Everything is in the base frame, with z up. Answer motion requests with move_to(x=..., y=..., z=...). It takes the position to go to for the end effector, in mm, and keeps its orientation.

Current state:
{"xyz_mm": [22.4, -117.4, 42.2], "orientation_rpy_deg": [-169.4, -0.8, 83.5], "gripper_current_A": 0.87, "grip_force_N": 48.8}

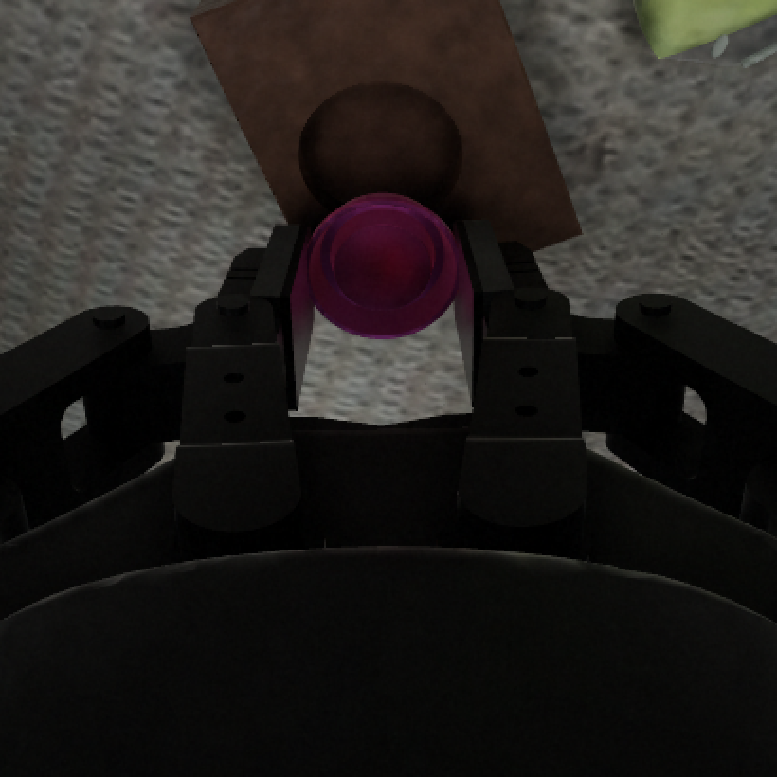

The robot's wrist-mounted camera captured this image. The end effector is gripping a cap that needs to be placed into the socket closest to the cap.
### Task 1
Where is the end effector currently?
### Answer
[22.4, -117.4, 42.2]
